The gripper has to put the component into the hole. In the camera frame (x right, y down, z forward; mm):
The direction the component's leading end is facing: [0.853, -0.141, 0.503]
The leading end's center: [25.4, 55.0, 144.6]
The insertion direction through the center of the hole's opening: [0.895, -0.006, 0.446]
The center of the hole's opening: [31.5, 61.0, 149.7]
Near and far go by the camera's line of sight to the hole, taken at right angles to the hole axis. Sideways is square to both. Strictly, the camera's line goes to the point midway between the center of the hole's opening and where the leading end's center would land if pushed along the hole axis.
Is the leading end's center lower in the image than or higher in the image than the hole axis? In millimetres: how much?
Higher, 4.6 mm
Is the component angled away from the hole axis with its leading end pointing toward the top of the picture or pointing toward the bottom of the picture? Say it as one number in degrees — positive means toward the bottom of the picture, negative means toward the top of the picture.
-9
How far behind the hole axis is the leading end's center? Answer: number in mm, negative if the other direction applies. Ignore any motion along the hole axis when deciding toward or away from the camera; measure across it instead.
-4.3
